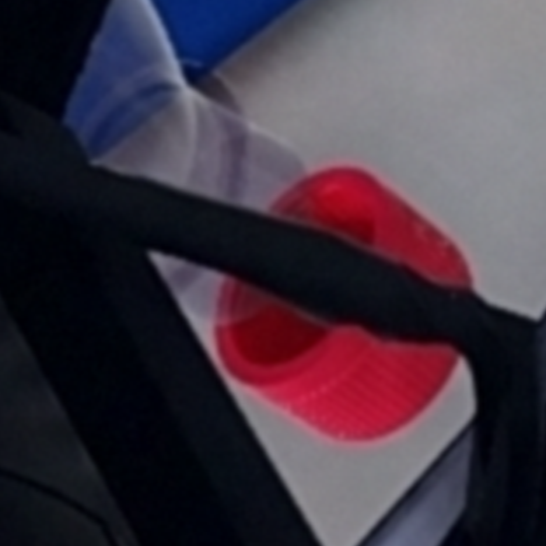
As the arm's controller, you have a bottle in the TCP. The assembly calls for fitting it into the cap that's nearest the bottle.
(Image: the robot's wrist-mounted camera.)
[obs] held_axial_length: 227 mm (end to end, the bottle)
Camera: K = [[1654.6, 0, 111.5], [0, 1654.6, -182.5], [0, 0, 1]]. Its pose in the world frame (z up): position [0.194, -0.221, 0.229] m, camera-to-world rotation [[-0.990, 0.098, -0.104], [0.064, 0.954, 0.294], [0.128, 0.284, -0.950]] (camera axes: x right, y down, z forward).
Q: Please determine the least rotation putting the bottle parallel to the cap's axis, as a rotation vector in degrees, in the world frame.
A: [11, 11, -2]

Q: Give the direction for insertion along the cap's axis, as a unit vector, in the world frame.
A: [-0.70, 0.71, -0.05]

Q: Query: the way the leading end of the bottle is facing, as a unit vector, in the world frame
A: [-0.70, 0.64, -0.32]

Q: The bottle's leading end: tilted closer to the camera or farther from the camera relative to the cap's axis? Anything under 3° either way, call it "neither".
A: Farther
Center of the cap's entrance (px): (299, 272)
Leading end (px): (235, 226)
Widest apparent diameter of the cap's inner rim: 203 px
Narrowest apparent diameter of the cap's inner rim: 115 px
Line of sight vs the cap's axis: 56°
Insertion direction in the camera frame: [0.73, 0.59, 0.33]
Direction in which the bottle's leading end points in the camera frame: [0.69, 0.46, 0.56]
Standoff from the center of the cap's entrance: 11 mm
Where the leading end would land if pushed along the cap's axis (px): (293, 268)
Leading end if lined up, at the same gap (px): (241, 230)
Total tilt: 16°
